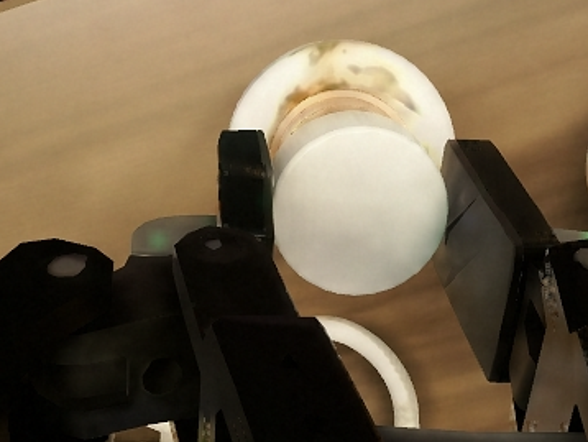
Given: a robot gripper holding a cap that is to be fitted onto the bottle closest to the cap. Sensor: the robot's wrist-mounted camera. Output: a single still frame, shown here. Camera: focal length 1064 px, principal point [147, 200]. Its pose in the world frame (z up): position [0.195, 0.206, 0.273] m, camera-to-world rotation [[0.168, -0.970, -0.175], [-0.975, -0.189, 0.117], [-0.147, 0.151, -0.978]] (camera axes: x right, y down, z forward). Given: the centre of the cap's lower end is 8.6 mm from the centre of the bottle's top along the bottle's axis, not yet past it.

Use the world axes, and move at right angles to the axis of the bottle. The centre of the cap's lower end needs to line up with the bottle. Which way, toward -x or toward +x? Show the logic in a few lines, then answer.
Move to the right ≈ -0.5 mm, along [0.17, -0.99, 0.00]
Move toward the bottom of the picture ≈ -3.0 mm, along [-0.99, -0.17, 0.00]
x: -0.5 × 0.17 + -3.0 × -0.99 = 2.9 mm
Final answer: +x
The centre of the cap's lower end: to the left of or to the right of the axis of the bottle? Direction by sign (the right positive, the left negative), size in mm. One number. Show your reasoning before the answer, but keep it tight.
Leading end at [348, 194], bottle at [344, 168]
Gap along the axis ≈ 8.6 mm
Pushed straight on, it lands at [347, 186]
Its miss has a component of 3.1 px to the right
Scale that way ≈ 6.09 px/mm
Offset = 3.1 / 6.09 = 0.5 mm
Final answer: 0.5
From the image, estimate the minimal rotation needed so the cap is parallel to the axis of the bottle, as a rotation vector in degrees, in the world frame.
[-7, 5, 0]
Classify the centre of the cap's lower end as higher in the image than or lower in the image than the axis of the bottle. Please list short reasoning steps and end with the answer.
Leading end at [348, 194], bottle at [344, 168]
Gap along the axis ≈ 8.6 mm
Pushed straight on, it lands at [347, 186]
Its miss has a component of 17.8 px toward the bottom of the picture
Scale that way ≈ 5.94 px/mm
Offset = 17.8 / 5.94 = 3.0 mm
Final answer: Lower
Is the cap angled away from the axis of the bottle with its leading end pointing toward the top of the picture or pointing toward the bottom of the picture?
Up
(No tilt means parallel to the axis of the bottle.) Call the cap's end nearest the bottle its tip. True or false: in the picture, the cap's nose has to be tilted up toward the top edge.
False
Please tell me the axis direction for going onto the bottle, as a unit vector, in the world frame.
[0.00, 0.00, -1.00]
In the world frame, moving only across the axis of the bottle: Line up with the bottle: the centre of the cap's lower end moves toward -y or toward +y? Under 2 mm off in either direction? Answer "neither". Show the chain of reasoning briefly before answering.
Move to the right ≈ -0.5 mm, along [0.17, -0.99, 0.00]
Move toward the bottom of the picture ≈ -3.0 mm, along [-0.99, -0.17, 0.00]
y: -0.5 × -0.99 + -3.0 × -0.17 = 1.0 mm
Final answer: neither
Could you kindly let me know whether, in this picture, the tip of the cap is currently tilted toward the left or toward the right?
The tip is tilted toward the left.
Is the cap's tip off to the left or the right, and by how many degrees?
The left, 6°
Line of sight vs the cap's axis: 17 deg
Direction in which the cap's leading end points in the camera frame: [0.04, -0.26, 0.96]
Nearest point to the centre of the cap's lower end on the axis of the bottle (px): [346, 175]
